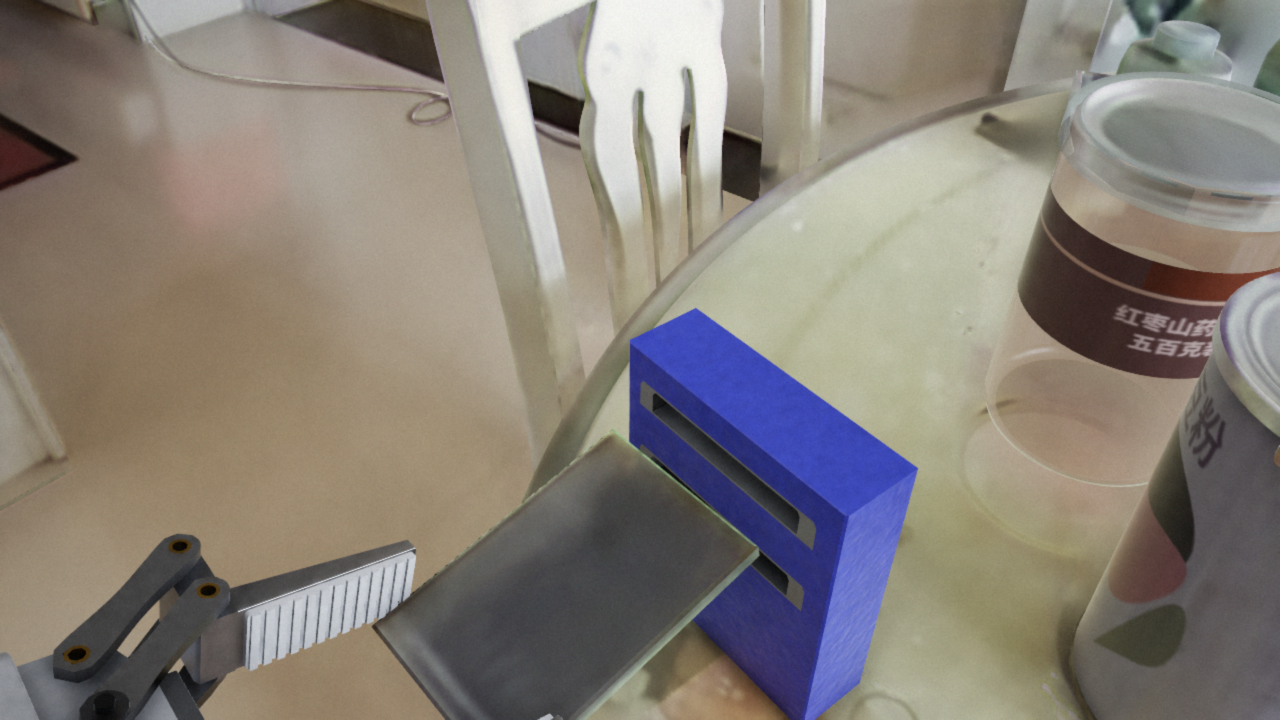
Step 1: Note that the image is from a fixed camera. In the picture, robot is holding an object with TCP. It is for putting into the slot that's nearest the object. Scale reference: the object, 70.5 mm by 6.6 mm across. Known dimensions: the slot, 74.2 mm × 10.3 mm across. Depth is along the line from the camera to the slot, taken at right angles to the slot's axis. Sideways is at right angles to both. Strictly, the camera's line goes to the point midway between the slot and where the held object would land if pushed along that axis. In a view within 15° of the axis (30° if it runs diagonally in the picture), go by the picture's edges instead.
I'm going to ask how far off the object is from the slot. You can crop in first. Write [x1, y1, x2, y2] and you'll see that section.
[280, 30, 970, 720]
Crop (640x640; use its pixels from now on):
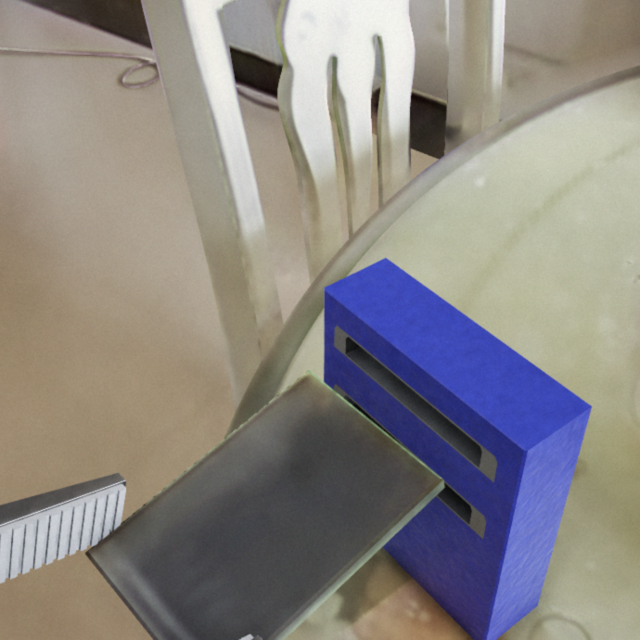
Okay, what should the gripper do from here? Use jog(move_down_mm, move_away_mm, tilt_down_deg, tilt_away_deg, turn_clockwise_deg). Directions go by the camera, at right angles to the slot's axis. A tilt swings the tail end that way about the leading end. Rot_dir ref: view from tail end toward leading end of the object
jog(-1.7, -1.7, -10, -9, -1)
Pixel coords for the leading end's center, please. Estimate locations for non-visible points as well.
x=372, y=424
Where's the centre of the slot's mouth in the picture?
x=408, y=397
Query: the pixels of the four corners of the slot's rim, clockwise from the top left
x=345, y=334, x=482, y=448, x=479, y=468, x=345, y=354
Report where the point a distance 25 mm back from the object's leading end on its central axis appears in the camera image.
x=322, y=469
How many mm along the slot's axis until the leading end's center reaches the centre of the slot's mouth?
18 mm
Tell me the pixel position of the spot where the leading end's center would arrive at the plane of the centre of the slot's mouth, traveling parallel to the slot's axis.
x=409, y=402
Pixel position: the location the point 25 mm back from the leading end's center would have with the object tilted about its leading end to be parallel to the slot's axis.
x=318, y=457
